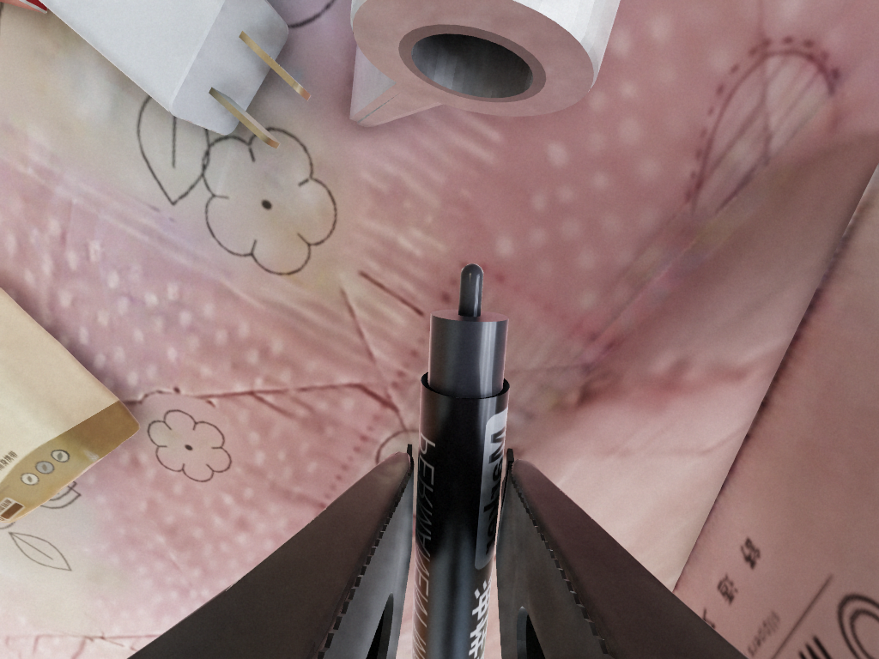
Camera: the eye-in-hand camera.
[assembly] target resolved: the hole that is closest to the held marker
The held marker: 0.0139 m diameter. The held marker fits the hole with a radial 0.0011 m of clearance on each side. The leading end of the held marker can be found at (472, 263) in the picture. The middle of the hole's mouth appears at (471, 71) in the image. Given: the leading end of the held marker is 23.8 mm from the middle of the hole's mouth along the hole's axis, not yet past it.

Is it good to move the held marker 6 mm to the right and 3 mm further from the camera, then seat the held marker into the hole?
No. That move goes the wrong way. Swing the held marker's tail end 9 degrees to the left and 6 degrees further from the camera, pivoting on its leading end. Shift the held marker 6 mm to the left and 3 mm further from the camera. Then push it straight in.
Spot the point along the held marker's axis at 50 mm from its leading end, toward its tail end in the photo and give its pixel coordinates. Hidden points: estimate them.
(454, 551)
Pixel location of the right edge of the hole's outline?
(531, 84)
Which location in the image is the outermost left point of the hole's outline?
(411, 58)
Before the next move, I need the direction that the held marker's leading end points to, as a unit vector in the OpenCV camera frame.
[0.05, -0.98, -0.20]
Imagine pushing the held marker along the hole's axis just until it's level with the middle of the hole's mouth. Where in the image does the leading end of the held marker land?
(517, 71)
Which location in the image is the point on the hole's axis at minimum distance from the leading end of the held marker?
(435, 253)
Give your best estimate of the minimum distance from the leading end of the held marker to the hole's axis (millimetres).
6 mm
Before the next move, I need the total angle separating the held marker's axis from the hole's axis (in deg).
11 degrees
